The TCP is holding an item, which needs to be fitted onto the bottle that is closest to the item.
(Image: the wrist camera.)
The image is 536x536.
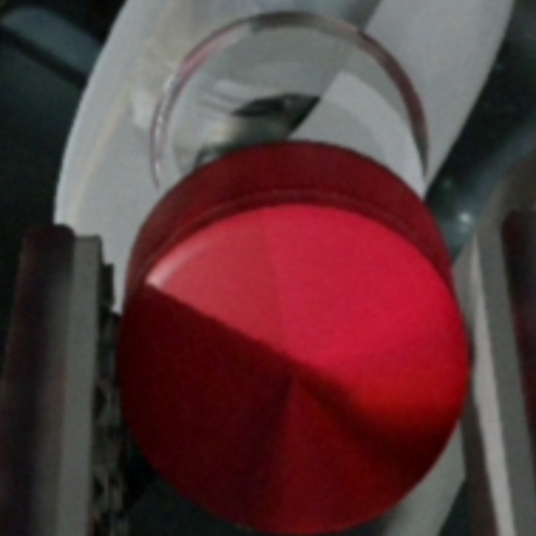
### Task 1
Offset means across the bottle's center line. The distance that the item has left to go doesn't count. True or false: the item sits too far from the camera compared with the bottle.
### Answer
True

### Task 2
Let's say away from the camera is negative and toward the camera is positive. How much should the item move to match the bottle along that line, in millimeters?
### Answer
+8.3 mm

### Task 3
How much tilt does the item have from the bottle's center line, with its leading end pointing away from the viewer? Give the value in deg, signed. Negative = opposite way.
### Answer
-3

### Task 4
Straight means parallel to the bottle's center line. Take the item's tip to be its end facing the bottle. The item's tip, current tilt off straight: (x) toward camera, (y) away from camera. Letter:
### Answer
x
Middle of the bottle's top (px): (291, 192)
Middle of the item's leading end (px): (290, 299)
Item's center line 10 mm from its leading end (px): (292, 340)
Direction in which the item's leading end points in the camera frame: [-0.02, -0.30, 0.95]
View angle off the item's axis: 21°

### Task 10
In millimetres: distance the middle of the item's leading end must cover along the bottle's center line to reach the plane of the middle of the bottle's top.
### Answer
Unclear when looking along the axis: about 0 to 16 mm. A look from the side would help.
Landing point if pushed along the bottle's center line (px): (290, 277)
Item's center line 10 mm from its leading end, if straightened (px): (291, 334)
